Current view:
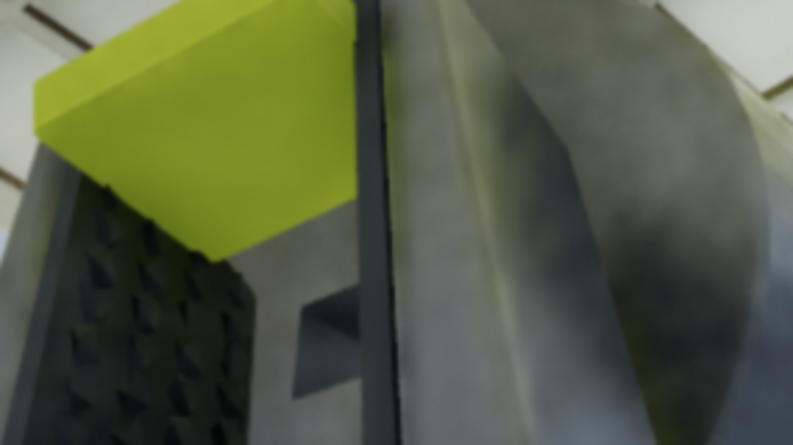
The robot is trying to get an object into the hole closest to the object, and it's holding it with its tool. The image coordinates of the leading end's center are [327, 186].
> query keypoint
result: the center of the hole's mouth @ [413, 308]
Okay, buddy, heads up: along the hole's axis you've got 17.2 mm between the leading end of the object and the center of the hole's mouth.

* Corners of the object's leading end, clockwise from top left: [206, 219], [450, 102], [462, 149], [211, 266]
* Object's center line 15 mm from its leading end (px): [230, 102]
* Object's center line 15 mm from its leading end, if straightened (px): [200, 100]
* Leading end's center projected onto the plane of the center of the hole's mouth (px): [457, 273]
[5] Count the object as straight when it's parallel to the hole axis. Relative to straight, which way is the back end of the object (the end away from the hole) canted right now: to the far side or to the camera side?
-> Camera side
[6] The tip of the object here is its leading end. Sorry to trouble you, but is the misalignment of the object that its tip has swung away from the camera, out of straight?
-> Yes
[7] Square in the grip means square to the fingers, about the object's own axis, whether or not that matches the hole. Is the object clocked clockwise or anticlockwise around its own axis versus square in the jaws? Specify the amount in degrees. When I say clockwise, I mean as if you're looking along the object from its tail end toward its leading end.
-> 0.9° anticlockwise
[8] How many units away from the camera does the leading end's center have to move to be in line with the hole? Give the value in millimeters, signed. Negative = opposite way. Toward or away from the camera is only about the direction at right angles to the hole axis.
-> 3
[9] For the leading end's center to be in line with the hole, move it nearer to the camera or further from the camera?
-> Further
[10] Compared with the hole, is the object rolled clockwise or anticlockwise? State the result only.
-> Anticlockwise
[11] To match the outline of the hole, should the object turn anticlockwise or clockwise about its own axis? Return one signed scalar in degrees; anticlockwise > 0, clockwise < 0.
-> -11.2
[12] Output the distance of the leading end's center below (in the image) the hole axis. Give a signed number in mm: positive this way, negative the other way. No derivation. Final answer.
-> -5
